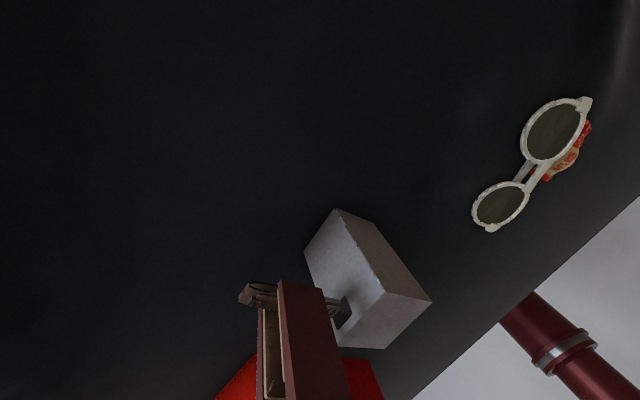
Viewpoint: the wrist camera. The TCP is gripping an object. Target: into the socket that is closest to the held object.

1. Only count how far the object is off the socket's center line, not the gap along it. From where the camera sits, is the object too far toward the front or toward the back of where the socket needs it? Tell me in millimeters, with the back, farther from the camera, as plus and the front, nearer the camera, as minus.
+1.6 mm

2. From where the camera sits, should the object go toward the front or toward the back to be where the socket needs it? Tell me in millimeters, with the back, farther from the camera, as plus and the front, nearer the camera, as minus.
-1.6 mm

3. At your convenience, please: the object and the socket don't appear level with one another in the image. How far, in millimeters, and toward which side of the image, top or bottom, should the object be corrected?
Toward the bottom, 1.6 mm

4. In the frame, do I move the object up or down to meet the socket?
down

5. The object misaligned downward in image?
No
